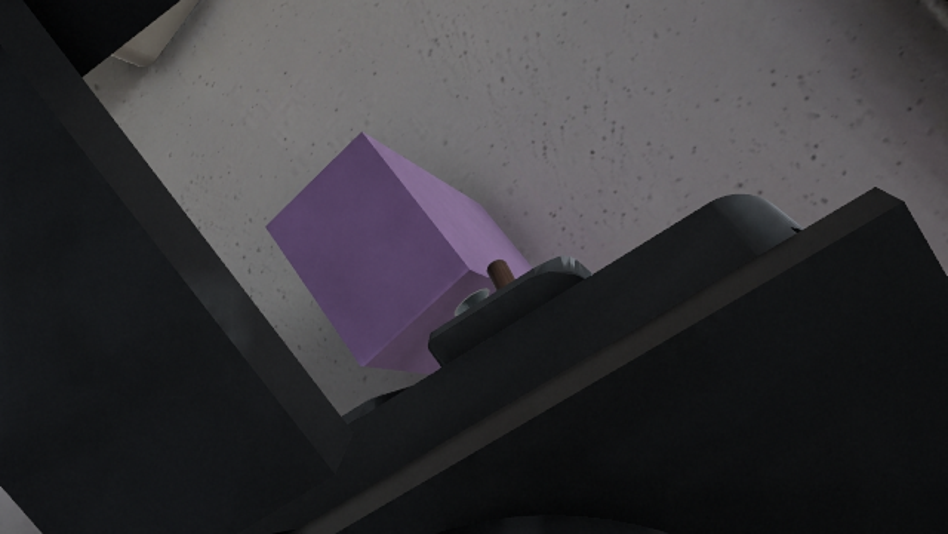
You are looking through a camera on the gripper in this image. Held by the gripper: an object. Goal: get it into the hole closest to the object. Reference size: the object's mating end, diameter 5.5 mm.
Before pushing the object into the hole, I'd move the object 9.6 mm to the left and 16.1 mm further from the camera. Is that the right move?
Not yet. Tilt the object's rear end 10° to the right and 9° further from the camera, pivoting on its leading end. Then make that move, and slide it straight in.
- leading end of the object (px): [495, 264]
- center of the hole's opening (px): [472, 302]
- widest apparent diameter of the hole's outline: 37 px
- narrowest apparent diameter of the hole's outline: 12 px
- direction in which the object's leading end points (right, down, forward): [-0.39, -0.78, 0.49]
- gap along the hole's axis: 2.1 mm
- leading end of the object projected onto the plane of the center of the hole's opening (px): [489, 257]
